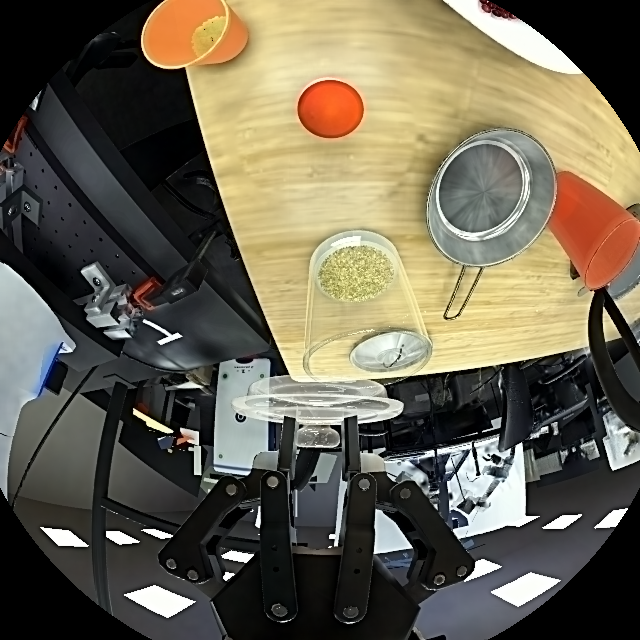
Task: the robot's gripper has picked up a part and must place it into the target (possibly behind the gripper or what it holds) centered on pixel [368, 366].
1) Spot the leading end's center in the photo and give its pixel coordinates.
(317,391)
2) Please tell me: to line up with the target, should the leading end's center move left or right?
right
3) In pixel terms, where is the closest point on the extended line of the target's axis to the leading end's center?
(372,398)
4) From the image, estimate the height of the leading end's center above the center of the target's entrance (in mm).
22.6 mm
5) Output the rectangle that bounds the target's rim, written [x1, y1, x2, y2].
[307, 332, 428, 387]
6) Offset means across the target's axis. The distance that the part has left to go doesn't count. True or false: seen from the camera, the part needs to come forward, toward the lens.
False
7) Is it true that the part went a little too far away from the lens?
No
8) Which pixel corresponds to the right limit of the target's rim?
(426,360)
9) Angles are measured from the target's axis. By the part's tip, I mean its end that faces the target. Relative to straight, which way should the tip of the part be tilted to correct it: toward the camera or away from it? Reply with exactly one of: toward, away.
away
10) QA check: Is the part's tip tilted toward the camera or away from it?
The tip is tilted 8° toward the camera.
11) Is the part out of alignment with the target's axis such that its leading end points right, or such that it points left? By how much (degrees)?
right, 2 deg
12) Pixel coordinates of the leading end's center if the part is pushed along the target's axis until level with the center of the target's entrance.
(317,356)
